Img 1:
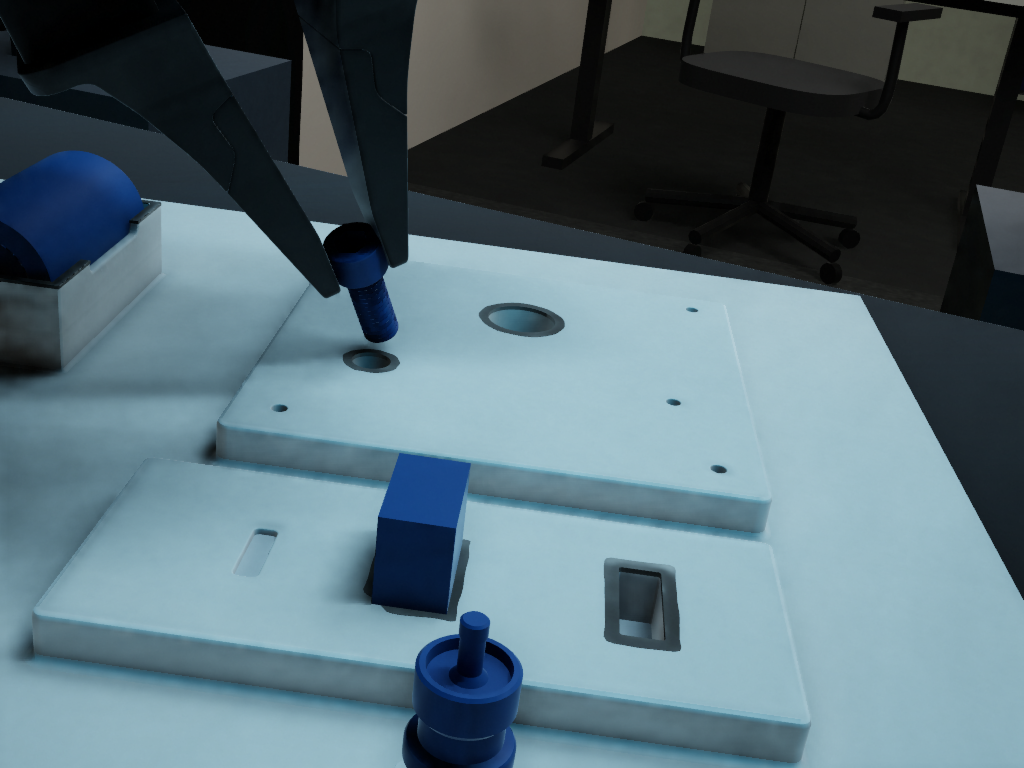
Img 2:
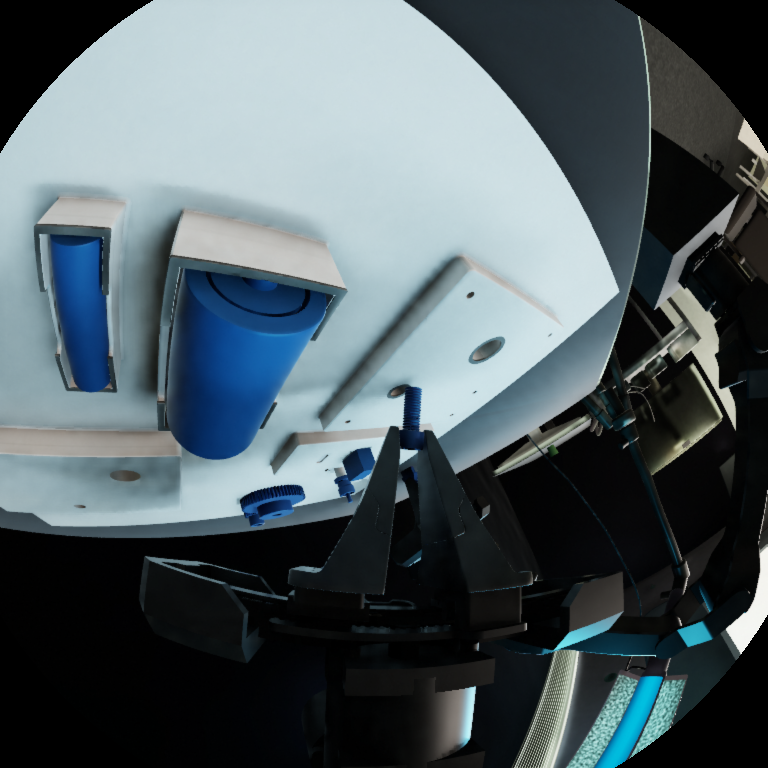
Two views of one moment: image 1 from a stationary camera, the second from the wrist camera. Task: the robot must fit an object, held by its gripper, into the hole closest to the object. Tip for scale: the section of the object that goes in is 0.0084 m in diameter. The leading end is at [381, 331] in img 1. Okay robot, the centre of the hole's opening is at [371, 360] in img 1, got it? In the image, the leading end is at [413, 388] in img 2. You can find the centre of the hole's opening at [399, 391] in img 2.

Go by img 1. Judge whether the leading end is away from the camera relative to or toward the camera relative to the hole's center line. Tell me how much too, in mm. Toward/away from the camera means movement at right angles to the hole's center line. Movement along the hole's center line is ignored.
8.1 mm away

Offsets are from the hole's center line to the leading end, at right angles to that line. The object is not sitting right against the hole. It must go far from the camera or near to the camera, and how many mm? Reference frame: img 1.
Near to the camera, by 8.1 mm.

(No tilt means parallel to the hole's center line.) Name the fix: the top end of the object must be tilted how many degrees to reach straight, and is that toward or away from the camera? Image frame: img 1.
25 degrees away from the camera

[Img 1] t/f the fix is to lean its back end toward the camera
false

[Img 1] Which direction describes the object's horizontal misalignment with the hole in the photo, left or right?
Right

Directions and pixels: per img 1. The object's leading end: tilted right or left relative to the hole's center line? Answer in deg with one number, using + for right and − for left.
16

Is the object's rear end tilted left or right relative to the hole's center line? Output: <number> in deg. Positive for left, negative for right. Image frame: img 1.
16
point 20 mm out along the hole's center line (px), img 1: [377, 277]
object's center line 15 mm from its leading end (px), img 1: [366, 286]
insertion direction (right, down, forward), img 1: [-0.12, 0.90, 0.42]
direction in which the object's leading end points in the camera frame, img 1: [0.14, 0.63, 0.77]
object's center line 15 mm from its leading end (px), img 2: [411, 420]
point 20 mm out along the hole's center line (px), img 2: [415, 427]
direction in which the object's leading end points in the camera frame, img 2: [0.09, -0.96, 0.26]
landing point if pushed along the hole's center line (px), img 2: [410, 381]
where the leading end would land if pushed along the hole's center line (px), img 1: [380, 346]
